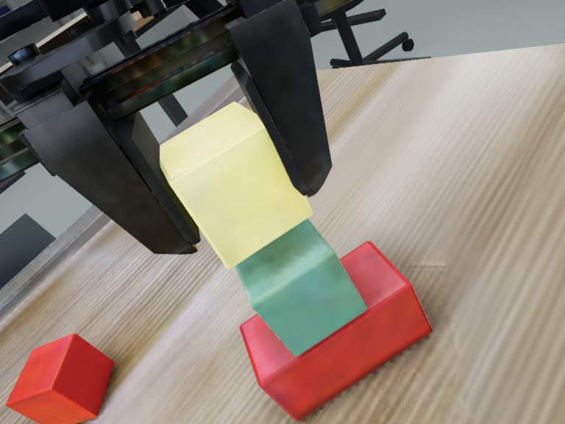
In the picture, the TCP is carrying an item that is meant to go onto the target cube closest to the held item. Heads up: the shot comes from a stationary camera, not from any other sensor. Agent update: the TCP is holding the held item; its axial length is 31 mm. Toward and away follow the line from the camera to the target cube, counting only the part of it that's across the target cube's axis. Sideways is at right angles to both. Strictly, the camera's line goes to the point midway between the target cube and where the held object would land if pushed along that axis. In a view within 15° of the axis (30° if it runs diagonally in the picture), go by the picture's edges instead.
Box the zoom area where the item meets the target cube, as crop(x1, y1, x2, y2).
crop(100, 100, 410, 410)
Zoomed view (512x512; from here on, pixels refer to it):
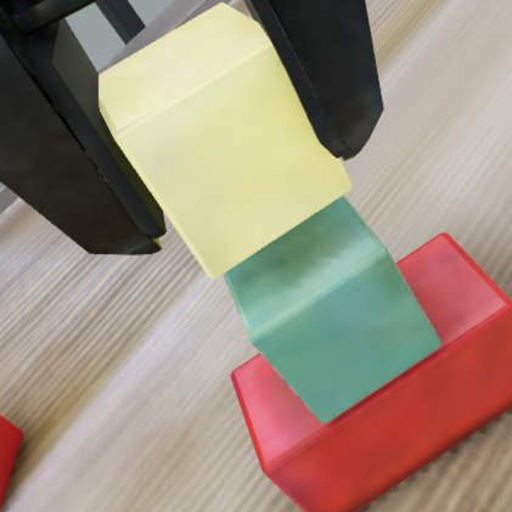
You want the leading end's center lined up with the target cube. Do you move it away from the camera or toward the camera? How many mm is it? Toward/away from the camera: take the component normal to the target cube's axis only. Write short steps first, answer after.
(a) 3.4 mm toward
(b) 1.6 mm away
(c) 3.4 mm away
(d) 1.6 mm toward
Leading end at (255, 200), target cube at (291, 249)
Gap along the axis ≈ 11.7 mm
Pushed straight on, it lands at (285, 241)
Its miss has a component of 10.7 px away from the camera
Scale that way ≈ 3.18 px/mm
Offset = 10.7 / 3.18 = 3.4 mm
So: a
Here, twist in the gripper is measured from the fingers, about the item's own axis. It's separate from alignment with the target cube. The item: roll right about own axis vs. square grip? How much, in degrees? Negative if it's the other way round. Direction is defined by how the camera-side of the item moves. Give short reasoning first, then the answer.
Across its leading end, its midline runs from (189, 242) to (319, 158)
Square in the fingers, that would run from (186, 235) to (324, 164)
So it's rolled about 10° right
So: +10
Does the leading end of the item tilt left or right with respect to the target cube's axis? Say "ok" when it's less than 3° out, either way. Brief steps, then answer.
Leading end at (255, 200)
30 mm back along its center line: (176, 63)
If it were straight, that would be at (164, 72)
The difference has a component of 14.9 px right
At about 6.21 px/mm, that's 14.9 / 6.21 = 2.4 mm
Its top leans asin(2.4 / 30) = 5° that way, so its leading end points left
So: Left
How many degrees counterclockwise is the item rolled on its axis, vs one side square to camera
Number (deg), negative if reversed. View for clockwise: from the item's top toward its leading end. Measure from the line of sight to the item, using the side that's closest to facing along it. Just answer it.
+5
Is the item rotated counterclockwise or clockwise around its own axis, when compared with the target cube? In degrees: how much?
6° counterclockwise
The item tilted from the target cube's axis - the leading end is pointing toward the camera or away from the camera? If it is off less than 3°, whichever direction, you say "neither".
neither
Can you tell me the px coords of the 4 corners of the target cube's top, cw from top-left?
(211, 250), (327, 173), (387, 248), (248, 341)
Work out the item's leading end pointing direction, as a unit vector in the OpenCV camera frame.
[0.39, 0.75, 0.54]
